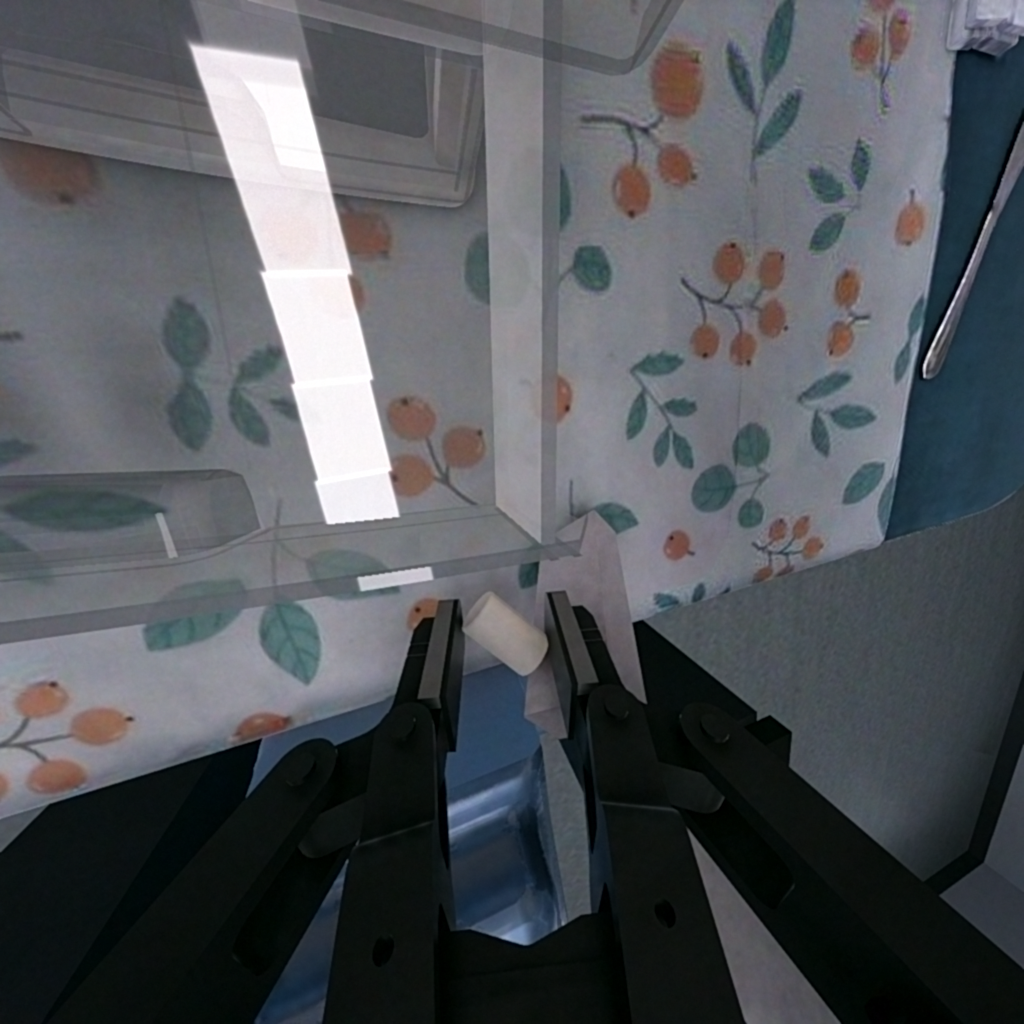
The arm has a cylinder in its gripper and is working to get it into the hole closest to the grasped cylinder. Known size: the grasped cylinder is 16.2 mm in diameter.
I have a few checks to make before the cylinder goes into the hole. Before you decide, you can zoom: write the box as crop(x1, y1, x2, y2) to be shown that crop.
crop(440, 590, 630, 780)
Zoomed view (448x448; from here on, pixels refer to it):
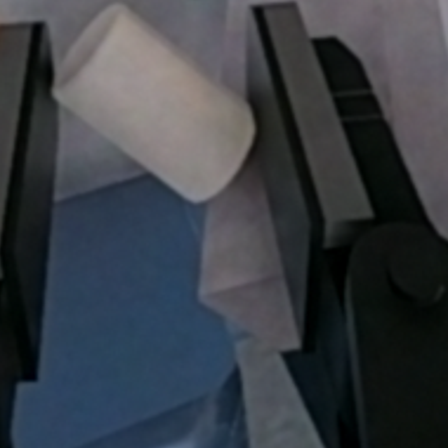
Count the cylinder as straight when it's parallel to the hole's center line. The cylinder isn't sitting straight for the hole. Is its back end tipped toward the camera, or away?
Away
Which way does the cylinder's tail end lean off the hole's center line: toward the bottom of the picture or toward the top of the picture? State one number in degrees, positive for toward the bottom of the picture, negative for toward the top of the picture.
-1
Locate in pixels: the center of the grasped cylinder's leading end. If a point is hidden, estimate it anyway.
x=221, y=153
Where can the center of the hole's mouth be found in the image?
x=281, y=150
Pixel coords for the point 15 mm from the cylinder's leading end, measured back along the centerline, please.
x=146, y=94
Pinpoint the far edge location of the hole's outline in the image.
x=251, y=129
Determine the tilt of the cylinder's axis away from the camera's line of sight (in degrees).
66
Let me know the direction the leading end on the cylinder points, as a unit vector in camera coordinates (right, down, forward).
[0.76, 0.64, 0.12]
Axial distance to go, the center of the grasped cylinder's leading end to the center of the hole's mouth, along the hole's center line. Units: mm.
9.5 mm
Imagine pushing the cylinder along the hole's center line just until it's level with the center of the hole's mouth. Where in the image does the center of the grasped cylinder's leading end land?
x=262, y=182
